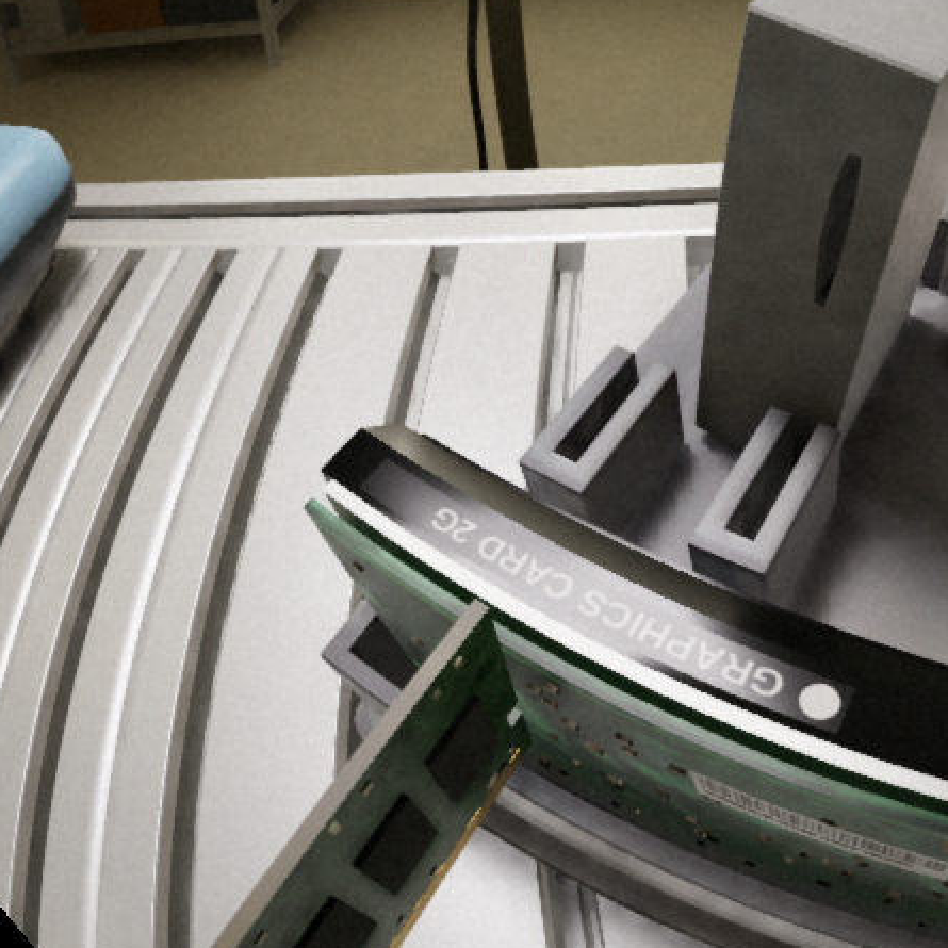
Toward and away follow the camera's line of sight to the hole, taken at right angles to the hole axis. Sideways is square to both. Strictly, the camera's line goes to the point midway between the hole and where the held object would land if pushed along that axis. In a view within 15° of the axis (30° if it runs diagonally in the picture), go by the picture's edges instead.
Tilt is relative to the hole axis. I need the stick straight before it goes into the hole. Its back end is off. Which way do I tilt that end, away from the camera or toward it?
Away from the camera.

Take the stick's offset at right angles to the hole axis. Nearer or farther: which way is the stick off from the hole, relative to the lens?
Nearer
